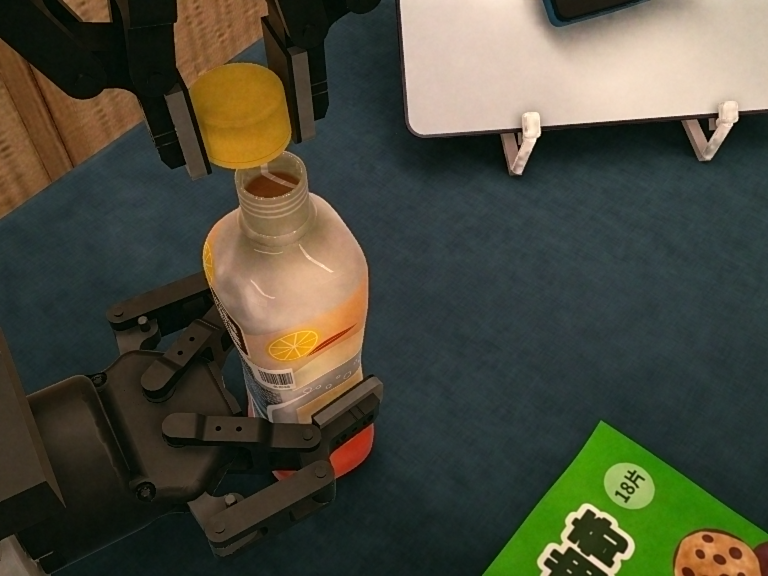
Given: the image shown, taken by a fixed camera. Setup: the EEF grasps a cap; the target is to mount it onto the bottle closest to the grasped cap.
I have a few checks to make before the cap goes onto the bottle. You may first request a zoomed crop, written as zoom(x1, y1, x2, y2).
zoom(150, 100, 350, 300)
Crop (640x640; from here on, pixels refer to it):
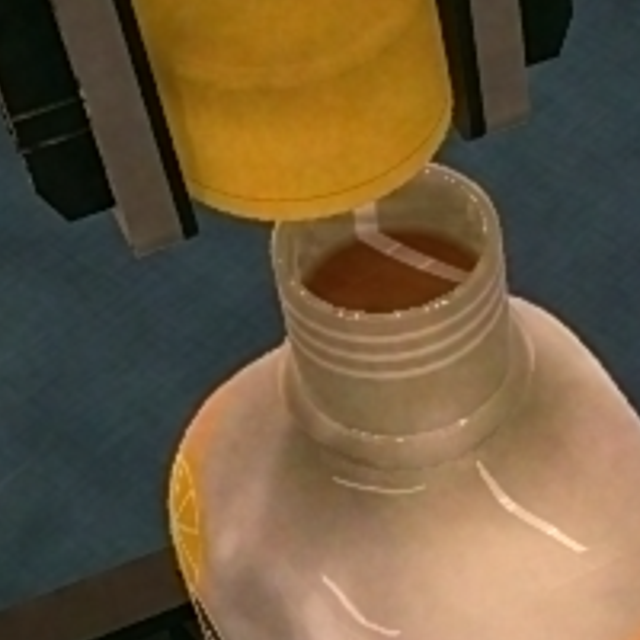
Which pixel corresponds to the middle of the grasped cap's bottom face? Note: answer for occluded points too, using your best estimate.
(303, 116)
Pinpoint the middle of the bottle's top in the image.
(385, 238)
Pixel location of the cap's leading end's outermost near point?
(320, 220)
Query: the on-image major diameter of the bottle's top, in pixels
231
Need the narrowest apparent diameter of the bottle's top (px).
165
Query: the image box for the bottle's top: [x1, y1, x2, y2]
[271, 156, 499, 323]
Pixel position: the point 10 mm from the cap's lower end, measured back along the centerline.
(287, 41)
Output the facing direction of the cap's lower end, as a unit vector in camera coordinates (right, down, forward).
[0.03, 0.60, 0.80]
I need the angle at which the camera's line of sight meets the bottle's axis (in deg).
44
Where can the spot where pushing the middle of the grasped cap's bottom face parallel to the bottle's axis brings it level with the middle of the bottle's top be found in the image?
(334, 283)
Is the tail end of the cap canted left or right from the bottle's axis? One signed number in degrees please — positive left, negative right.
2
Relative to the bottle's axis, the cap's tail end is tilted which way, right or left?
Left
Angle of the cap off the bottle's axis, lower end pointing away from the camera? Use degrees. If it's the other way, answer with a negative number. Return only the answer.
-1
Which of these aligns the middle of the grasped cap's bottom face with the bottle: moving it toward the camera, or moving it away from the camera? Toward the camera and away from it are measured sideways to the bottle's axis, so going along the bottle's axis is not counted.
Away
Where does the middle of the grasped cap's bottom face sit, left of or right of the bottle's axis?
Left
